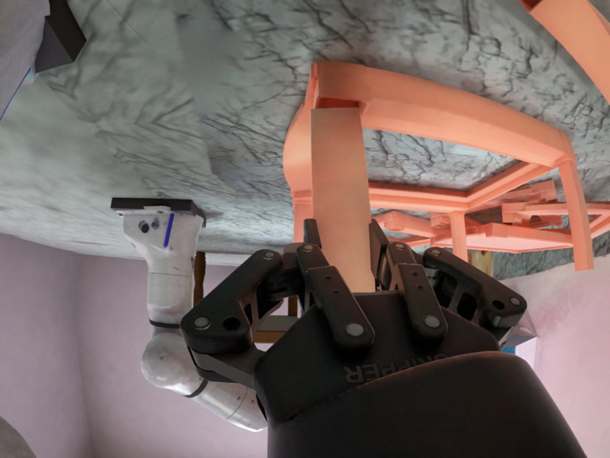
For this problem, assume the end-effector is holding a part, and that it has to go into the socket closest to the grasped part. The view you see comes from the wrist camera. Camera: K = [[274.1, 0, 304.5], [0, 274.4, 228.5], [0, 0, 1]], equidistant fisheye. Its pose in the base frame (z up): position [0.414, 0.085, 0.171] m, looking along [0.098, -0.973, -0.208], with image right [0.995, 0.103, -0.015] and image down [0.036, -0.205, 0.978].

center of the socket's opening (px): (341, 107)
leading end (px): (334, 115)
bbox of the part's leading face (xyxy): [309, 107, 359, 124]
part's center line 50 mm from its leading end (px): (338, 175)
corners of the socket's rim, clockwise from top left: (319, 96), (368, 102), (360, 117), (315, 112)
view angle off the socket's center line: 53°
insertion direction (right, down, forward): [0.02, -0.98, 0.21]
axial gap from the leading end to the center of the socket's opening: 9.3 mm
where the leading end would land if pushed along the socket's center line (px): (334, 106)
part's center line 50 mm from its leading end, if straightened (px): (336, 176)

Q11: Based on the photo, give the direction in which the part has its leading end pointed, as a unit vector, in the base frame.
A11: [-0.02, -0.03, -1.00]

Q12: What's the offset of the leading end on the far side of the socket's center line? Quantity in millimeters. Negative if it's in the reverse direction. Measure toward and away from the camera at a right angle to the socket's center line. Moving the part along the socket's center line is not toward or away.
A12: -1.5

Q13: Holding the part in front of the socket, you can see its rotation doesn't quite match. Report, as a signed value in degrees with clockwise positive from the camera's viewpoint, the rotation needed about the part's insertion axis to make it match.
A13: +11 degrees

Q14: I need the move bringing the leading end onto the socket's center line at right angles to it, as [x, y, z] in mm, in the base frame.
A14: [5.8, -0.2, 0.0]

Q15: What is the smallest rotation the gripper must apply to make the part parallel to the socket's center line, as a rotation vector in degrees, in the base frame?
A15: [2, -1, 0]

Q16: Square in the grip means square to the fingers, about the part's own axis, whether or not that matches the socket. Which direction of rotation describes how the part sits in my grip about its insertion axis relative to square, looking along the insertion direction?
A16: Counterclockwise

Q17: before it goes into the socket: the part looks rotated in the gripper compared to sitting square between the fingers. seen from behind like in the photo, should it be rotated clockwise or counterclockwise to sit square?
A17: clockwise

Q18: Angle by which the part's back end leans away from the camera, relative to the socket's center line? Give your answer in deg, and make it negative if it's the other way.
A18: -1

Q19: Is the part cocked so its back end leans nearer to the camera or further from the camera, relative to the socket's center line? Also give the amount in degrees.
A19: nearer, 1°

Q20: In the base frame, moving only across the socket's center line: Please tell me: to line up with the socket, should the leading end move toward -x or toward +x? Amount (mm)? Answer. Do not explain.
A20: +x, 5.8 mm

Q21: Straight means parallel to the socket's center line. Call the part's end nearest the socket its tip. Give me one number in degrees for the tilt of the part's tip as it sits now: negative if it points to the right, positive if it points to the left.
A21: +2°

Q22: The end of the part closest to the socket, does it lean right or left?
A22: It leans left.

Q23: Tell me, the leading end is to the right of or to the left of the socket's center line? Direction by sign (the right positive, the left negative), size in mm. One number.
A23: -5.6
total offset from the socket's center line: 5.8 mm
